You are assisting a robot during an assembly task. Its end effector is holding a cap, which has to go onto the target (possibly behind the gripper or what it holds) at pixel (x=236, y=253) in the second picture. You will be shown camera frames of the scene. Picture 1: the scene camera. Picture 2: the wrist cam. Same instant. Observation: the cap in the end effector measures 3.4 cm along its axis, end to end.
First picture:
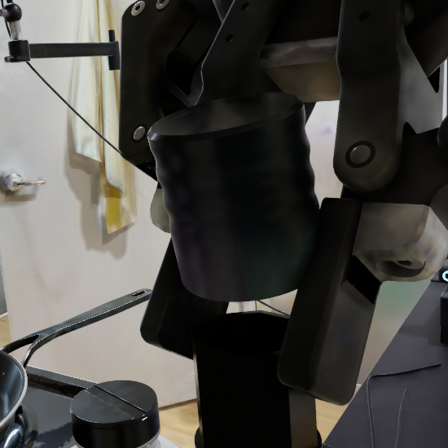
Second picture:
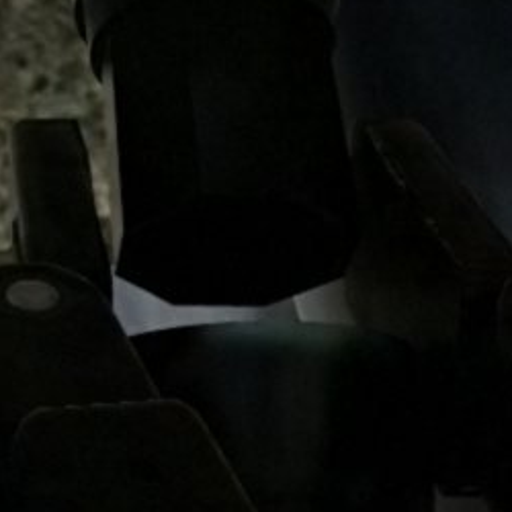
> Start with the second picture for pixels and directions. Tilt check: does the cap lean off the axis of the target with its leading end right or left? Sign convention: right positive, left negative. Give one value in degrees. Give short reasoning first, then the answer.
Leading end at (245, 360)
10 mm back along its center line: (255, 472)
If it were straight, that would be at (258, 467)
The difference has a component of 3.7 px left
At about 11.14 px/mm, that's 3.7 / 11.14 = 0.3 mm
Its back end leans asin(0.3 / 10) = 2° that way, so its leading end points right
Final answer: 2
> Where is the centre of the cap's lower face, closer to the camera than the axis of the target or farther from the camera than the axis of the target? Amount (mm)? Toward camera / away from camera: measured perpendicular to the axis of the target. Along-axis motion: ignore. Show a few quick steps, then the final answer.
The second picture: leading end at (245, 360), target at (236, 253)
The first picture: leading end at (252, 265), target at (249, 332)
Let g be the gap along the axis, d the offset away from the second picture's camera, and s the offset to the right in the second picture
s ≈ -0.4 mm
In the second picture it looks 9.8 mm out along the axis: 0.89 g + 0.45 d = 9.8
In the first picture it looks 14.1 mm out along the axis: 0.92 g - 0.35 d - 0.16 s = 14.1
Solving: g = 13.4 mm, d = -4.8 mm
Final answer: Closer, 4.8 mm
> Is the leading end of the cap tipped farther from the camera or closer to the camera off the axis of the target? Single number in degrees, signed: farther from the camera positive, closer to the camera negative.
-11
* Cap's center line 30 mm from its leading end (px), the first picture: (226, 131)
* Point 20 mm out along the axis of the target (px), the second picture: (260, 448)
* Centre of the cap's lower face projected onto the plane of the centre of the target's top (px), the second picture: (230, 232)
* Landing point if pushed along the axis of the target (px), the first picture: (256, 323)
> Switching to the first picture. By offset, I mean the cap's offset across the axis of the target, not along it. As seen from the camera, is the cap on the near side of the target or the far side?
far
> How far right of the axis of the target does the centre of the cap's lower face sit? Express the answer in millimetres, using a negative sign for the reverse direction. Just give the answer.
1.5
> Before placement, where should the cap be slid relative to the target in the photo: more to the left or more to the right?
It should be slid more to the left.
